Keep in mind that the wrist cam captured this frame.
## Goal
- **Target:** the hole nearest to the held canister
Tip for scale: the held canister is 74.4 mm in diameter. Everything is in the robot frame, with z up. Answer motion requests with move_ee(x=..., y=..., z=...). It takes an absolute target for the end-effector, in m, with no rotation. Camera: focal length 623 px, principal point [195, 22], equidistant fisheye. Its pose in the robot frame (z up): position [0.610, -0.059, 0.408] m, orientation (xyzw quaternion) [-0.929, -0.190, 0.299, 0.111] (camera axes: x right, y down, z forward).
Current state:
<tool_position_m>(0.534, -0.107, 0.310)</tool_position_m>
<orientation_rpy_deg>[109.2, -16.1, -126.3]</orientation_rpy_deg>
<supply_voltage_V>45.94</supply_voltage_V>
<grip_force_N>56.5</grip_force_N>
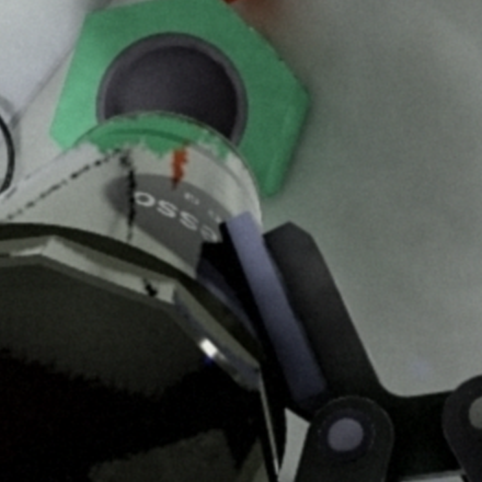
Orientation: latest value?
[109.2, -16.1, -126.3]
